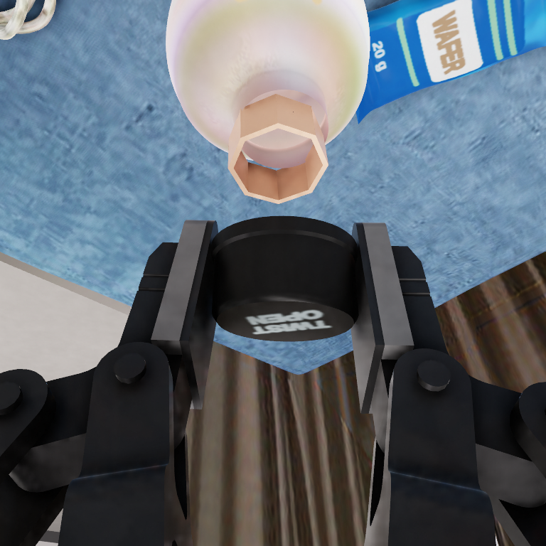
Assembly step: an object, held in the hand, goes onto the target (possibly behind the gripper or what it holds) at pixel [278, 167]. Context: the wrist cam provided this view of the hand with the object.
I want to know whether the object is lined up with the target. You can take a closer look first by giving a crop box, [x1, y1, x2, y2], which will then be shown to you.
[110, 60, 430, 380]
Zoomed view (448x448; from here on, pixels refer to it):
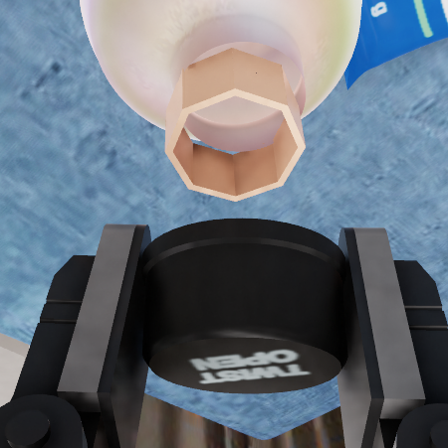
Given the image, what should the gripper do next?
Swing the object's rear end 4° right and 16° toward the camera, pivoting on its leading end. Shift the object 2.9 mm away from the camera. Then push it straight on.
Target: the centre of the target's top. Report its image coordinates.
(235, 149)
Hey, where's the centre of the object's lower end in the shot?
(243, 267)
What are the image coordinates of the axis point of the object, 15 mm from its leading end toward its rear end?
(242, 356)
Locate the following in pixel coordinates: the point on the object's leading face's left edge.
(142, 268)
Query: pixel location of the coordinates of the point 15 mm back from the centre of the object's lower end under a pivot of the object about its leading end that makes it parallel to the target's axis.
(248, 343)
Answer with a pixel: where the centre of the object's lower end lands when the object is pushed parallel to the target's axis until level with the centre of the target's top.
(234, 137)
